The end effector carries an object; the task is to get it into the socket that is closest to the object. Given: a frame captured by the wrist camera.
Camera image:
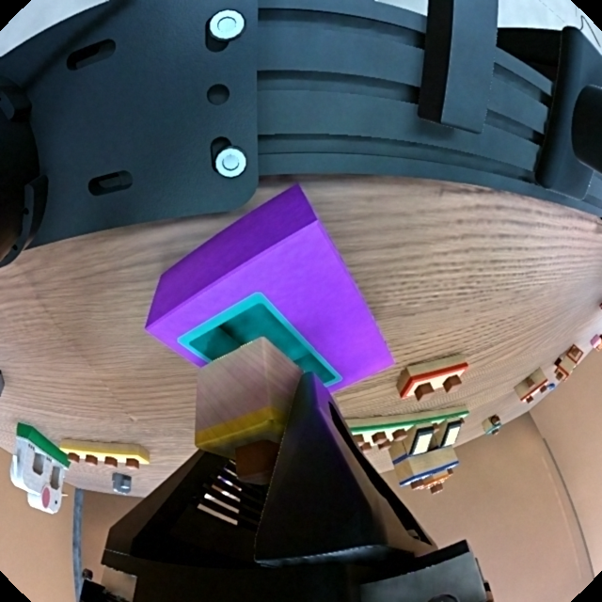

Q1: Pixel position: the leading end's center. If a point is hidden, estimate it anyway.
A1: [276, 386]
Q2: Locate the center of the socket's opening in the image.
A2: [271, 364]
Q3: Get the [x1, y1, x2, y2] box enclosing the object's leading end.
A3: [196, 333, 337, 419]
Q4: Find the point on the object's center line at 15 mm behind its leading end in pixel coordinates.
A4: [280, 417]
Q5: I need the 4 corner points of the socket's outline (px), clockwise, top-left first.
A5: [187, 343], [260, 301], [336, 378], [278, 402]
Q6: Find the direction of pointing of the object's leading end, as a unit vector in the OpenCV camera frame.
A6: [-0.17, -0.66, 0.73]
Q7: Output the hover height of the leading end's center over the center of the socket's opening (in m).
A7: 0.0103 m
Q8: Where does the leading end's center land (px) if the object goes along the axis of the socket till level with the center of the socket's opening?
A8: [273, 367]
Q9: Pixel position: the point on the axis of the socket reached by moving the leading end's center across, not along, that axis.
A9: [274, 384]
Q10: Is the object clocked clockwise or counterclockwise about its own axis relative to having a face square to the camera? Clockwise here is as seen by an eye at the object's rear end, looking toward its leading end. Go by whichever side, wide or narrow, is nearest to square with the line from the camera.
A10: counterclockwise
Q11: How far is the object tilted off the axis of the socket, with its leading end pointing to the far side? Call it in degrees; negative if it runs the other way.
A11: 1.0
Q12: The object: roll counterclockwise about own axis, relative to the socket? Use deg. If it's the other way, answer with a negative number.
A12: 0.7
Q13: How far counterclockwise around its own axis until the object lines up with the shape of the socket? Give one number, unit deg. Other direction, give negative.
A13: -0.7
